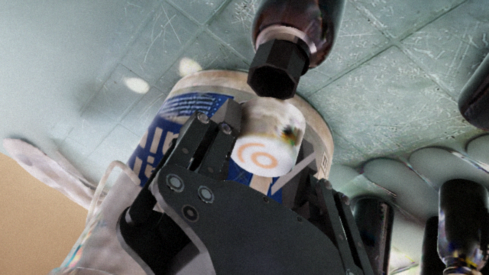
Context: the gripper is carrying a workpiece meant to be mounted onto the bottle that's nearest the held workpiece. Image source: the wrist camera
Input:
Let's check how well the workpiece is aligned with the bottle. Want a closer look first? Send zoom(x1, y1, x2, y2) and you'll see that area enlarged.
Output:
zoom(180, 20, 350, 190)
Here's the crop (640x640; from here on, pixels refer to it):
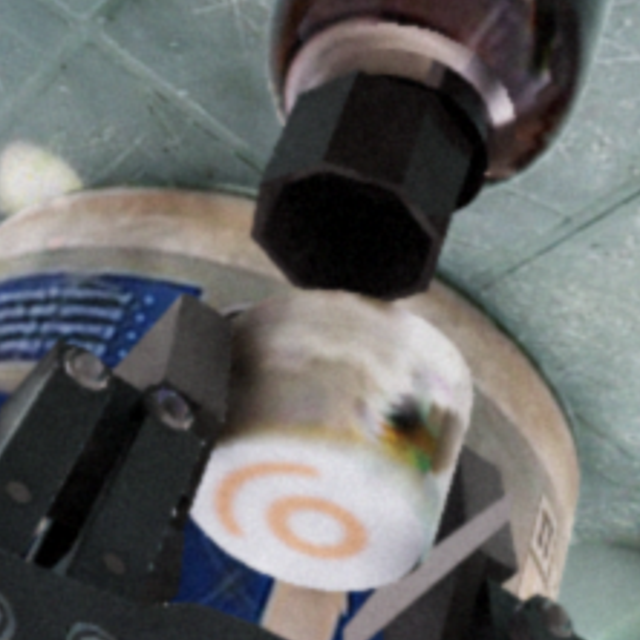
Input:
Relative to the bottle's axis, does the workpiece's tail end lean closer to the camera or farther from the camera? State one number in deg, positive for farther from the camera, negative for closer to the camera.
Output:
-0.5
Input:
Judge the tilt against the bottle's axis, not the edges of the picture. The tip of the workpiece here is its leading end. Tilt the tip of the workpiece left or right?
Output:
Right
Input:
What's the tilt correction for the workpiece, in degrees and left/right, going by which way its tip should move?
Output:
1.8° right
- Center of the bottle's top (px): (345, 238)
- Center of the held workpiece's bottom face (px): (344, 379)
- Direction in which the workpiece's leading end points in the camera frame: [0.26, -0.78, 0.57]
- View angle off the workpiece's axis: 52.0 deg
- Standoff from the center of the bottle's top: 23.1 mm
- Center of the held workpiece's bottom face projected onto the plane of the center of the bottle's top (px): (391, 244)
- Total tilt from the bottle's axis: 1.9 deg
